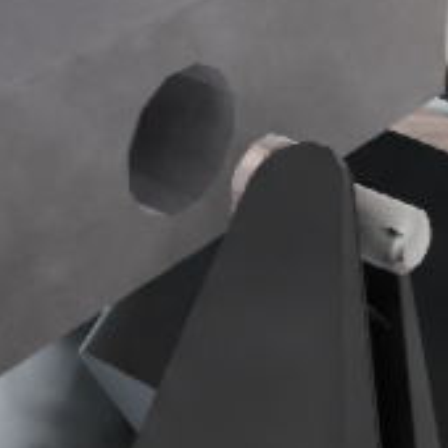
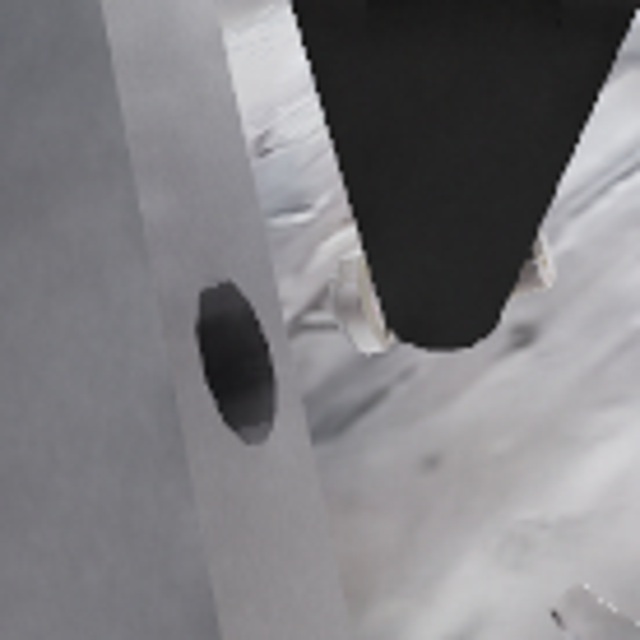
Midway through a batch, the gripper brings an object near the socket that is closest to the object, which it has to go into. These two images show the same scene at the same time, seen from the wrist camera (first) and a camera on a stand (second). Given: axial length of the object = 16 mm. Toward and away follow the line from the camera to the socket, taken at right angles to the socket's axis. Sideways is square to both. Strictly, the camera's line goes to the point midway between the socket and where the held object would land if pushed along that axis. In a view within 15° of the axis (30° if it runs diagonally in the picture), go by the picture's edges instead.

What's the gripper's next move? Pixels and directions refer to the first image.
It's lined up and straight, so slide it straight in.
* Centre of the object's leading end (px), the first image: x=248, y=175
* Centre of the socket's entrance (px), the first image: x=183, y=140
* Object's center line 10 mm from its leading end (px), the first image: x=351, y=218
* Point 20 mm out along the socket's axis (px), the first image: x=380, y=220
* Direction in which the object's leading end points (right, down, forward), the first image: [-0.80, -0.20, 0.57]
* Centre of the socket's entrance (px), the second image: x=239, y=359
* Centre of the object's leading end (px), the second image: x=339, y=309
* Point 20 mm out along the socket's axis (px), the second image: x=493, y=289
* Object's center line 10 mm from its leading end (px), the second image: x=468, y=274
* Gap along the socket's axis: 8.5 mm
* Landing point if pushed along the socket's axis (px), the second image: x=237, y=338
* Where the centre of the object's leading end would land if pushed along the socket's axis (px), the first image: x=169, y=142
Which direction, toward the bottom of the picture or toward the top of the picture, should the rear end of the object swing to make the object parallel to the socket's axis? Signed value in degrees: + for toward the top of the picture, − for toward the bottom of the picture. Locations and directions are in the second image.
0
